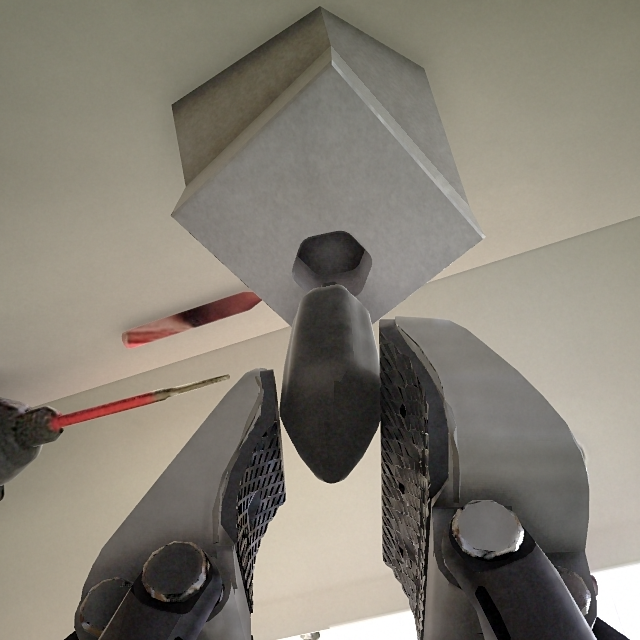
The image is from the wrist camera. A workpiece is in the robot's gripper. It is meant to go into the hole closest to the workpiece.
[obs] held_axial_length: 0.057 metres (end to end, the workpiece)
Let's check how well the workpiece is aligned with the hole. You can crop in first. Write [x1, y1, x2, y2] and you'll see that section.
[190, 200, 510, 520]
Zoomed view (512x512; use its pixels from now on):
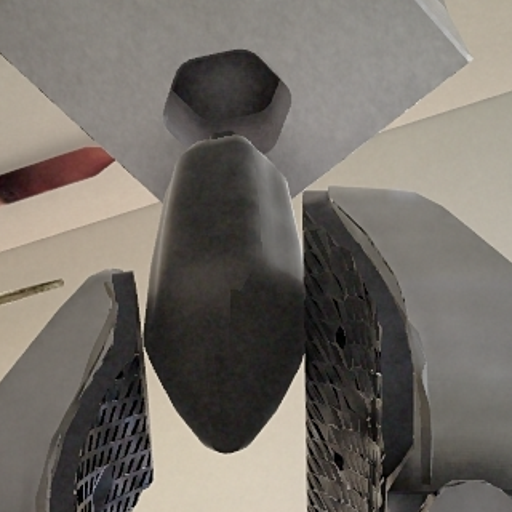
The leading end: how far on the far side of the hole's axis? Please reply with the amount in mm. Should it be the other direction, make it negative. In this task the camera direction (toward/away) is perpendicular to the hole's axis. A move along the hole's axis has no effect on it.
3.0
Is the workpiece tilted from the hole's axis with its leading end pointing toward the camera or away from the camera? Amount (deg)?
Toward, 5 degrees
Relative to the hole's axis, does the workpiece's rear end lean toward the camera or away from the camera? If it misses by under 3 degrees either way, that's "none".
Away
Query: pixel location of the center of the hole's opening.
(226, 108)
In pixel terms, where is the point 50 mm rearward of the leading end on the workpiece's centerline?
(227, 394)
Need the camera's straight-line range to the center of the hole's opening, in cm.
16.5 cm
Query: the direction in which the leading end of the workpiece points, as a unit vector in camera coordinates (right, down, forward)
[0.01, -0.57, 0.83]
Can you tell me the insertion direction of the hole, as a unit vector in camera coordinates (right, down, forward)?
[0.00, -0.49, 0.87]
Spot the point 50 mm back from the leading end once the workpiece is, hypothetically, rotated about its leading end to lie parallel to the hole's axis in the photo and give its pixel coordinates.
(229, 362)
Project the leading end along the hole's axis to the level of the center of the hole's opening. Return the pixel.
(224, 126)
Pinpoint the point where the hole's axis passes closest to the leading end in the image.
(227, 128)
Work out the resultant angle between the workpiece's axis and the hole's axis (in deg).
5 degrees
